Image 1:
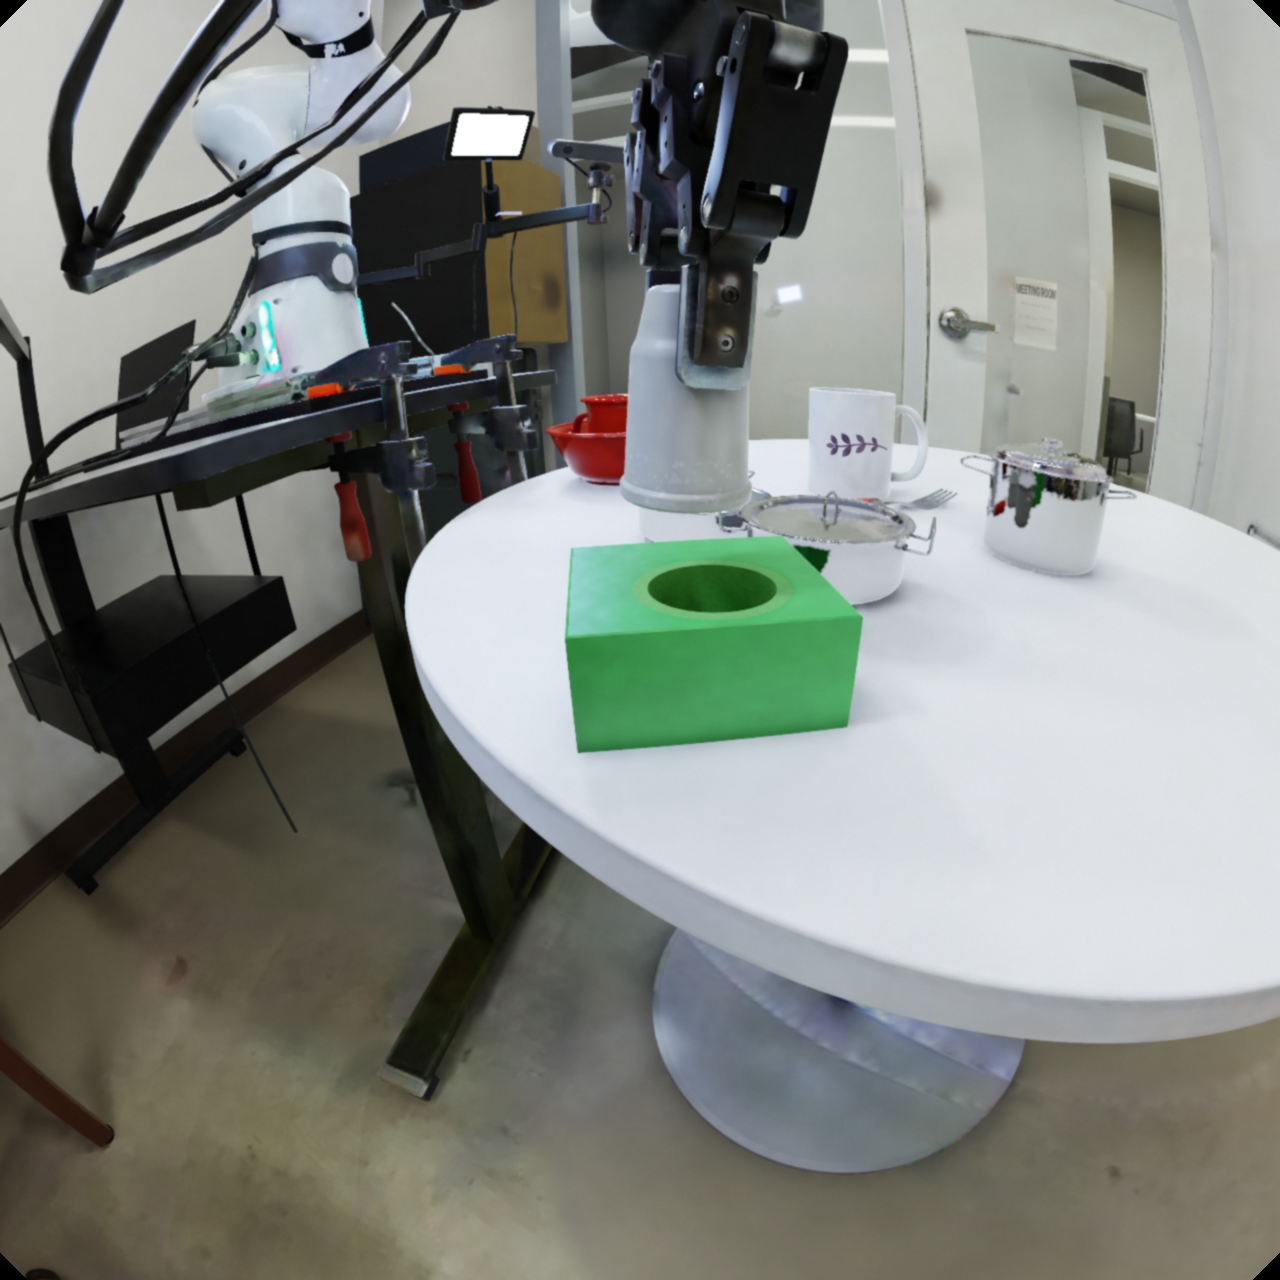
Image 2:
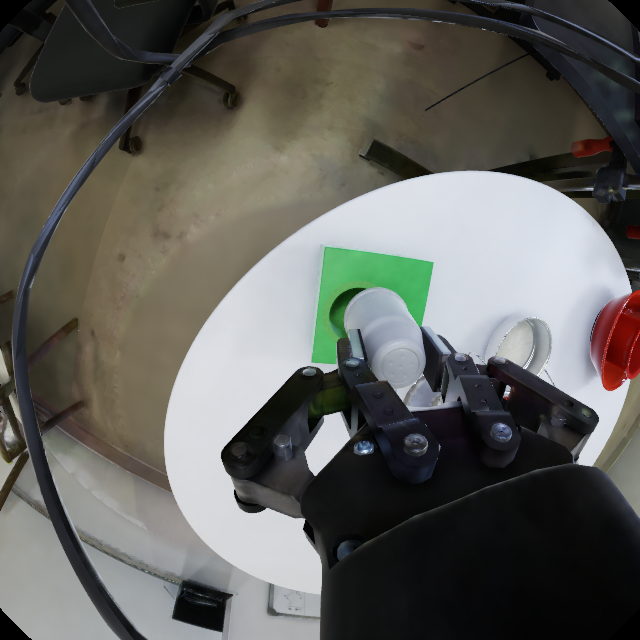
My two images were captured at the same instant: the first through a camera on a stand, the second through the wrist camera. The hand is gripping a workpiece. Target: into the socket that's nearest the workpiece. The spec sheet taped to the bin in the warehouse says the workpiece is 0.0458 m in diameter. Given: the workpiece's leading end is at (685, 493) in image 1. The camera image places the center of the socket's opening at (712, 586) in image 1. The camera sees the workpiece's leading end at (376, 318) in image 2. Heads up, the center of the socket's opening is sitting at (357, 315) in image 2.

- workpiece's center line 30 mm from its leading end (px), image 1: (688, 409)
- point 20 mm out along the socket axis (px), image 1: (712, 533)
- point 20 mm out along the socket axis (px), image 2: (362, 323)
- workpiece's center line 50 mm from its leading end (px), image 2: (391, 348)
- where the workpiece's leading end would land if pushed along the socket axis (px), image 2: (365, 306)
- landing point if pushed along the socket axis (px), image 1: (687, 582)
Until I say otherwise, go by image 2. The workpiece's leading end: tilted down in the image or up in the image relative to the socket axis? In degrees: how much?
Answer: up, 2°
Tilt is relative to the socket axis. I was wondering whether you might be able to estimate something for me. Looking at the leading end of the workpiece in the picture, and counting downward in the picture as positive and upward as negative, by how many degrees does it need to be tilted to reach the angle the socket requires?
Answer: +2°
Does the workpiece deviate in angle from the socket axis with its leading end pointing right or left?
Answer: right
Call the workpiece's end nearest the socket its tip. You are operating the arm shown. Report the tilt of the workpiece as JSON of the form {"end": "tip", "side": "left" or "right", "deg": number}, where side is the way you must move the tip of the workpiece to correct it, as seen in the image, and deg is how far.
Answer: {"end": "tip", "side": "left", "deg": 5}
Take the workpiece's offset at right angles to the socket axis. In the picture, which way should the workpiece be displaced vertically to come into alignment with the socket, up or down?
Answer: Down
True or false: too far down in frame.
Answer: False
